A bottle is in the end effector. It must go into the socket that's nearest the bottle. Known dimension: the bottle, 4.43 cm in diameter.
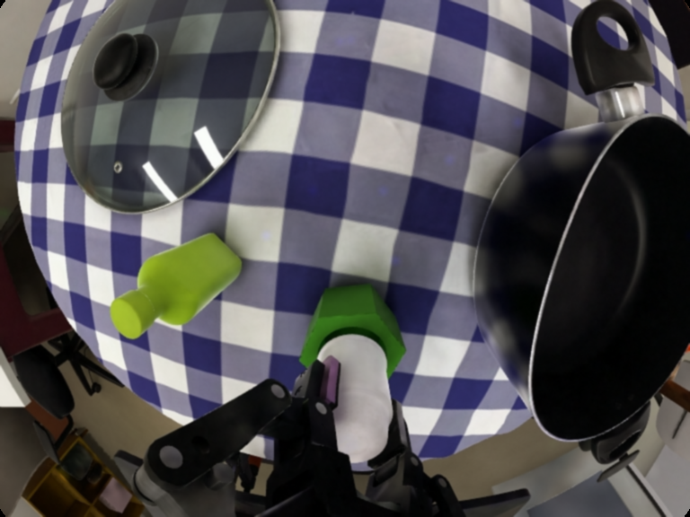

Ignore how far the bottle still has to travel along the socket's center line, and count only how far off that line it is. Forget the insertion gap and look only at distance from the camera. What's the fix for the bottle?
Move it toward the camera.
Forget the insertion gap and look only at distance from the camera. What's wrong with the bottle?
Too far from the camera.
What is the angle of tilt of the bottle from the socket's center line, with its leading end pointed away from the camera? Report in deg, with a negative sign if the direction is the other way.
4
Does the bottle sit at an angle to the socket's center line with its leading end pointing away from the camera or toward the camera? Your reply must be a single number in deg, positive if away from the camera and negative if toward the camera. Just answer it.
4
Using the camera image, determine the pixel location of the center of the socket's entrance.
[352, 357]
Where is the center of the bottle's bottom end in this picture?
[351, 365]
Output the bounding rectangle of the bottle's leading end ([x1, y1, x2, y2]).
[316, 334, 386, 392]
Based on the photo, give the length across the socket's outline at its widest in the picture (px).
69
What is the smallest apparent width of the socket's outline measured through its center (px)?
57
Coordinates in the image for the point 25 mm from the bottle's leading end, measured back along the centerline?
[351, 387]
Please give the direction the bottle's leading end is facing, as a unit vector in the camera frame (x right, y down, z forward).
[0.01, -0.18, 0.98]
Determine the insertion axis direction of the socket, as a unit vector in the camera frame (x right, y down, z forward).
[0.02, -0.25, 0.97]
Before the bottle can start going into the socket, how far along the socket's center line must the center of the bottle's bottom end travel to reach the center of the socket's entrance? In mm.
6 mm
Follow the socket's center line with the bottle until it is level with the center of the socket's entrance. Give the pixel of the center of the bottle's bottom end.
[351, 359]
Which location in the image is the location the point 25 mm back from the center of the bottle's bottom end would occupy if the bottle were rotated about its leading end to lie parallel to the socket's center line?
[351, 390]
